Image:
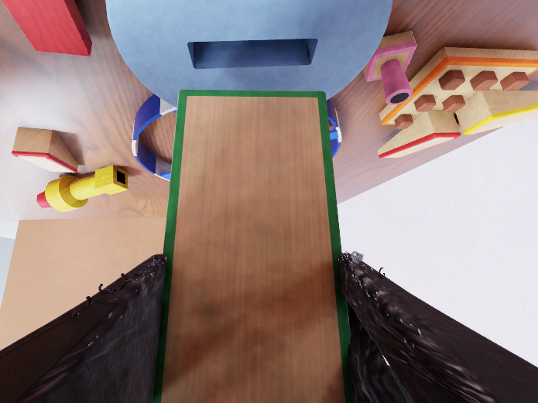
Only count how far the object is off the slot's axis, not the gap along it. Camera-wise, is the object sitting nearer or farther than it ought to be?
nearer

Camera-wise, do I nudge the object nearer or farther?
farther

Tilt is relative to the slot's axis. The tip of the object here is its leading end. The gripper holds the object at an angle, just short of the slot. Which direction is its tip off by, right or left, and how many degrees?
Right, 4.0 degrees

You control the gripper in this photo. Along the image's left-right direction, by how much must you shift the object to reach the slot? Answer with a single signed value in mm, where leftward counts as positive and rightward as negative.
-2.3 mm
